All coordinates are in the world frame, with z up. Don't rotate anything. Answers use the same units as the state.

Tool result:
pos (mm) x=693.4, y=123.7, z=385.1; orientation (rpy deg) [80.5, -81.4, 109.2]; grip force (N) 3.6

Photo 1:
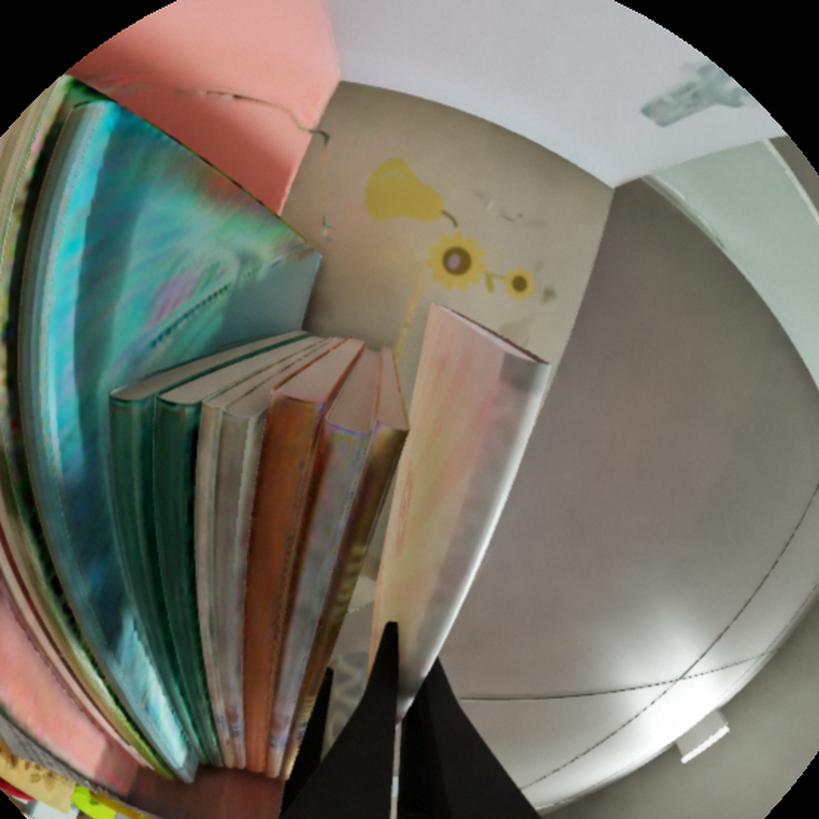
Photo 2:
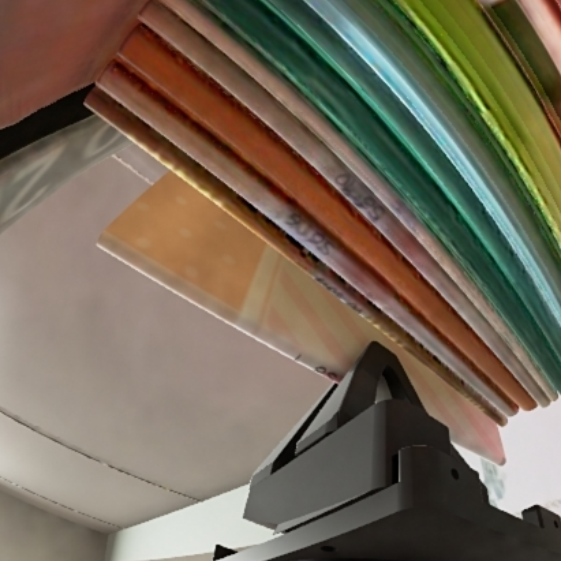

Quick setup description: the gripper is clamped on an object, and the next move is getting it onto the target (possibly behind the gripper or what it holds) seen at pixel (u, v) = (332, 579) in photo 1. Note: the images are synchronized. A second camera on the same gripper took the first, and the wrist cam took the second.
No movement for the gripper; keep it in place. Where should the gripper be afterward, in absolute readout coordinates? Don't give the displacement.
x=693.4, y=123.7, z=385.1
